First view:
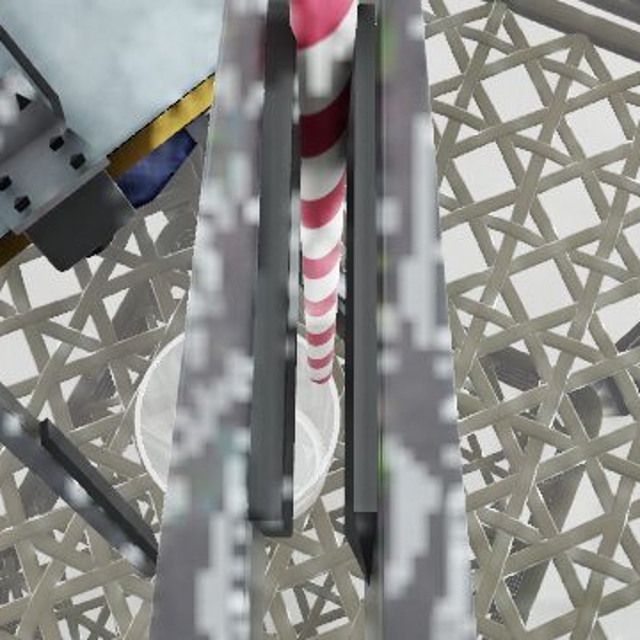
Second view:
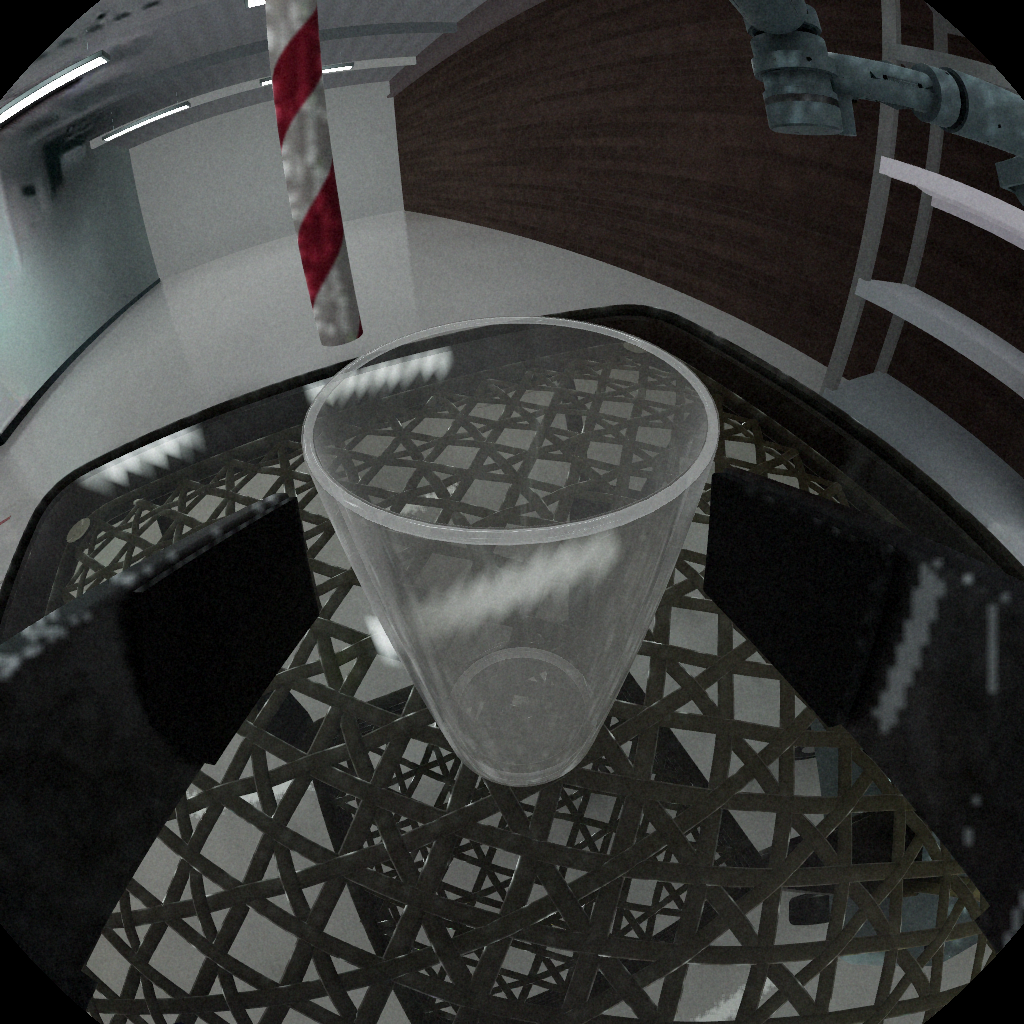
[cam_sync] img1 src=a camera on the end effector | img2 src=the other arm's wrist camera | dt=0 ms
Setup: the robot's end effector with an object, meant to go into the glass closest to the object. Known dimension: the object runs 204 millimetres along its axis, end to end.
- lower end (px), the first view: (320, 372)
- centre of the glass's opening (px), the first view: (237, 414)
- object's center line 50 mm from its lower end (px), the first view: (320, 322)
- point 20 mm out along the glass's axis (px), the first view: (230, 402)
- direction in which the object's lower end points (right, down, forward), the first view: [0.00, 0.28, 0.96]
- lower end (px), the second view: (342, 337)
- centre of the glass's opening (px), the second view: (508, 383)
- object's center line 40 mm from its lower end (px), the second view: (297, 75)
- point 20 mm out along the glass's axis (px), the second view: (502, 239)
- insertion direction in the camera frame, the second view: [0.03, 0.72, 0.69]
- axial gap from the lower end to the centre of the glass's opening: 6.5 mm
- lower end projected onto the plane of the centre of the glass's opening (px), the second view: (350, 374)
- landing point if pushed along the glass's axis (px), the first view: (320, 377)
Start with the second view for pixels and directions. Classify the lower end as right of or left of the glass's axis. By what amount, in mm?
left, 22.7 mm
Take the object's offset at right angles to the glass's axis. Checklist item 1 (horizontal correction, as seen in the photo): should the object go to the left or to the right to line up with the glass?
Right
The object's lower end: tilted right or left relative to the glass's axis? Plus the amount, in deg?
right, 1°
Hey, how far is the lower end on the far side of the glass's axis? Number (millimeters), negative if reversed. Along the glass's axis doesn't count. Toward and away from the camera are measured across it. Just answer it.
11.7
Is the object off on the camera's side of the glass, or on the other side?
the other side
